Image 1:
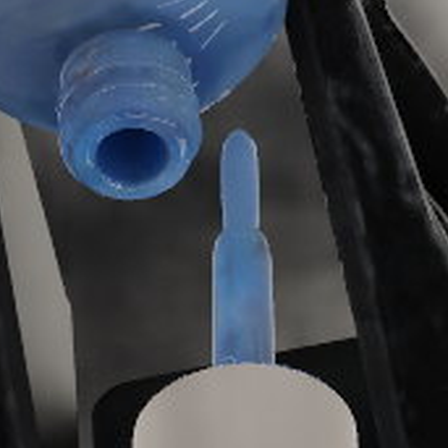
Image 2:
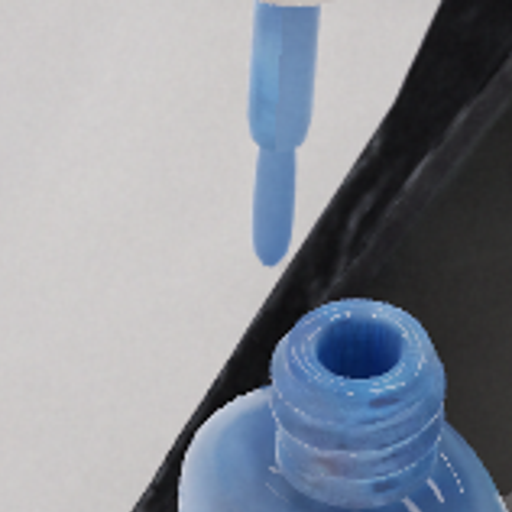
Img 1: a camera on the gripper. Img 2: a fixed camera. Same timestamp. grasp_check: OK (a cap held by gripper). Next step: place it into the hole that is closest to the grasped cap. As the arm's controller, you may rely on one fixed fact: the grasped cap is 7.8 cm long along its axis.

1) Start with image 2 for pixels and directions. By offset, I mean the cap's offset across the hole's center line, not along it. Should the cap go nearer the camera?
Yes

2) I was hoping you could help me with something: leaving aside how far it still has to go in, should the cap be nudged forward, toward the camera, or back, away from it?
forward

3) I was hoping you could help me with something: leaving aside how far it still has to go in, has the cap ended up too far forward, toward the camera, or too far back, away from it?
back

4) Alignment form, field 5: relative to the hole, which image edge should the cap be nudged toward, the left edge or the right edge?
Right edge

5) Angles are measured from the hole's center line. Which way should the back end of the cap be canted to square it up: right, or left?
It should be canted left.

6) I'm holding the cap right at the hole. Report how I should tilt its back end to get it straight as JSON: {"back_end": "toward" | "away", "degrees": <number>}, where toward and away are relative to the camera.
{"back_end": "away", "degrees": 5}
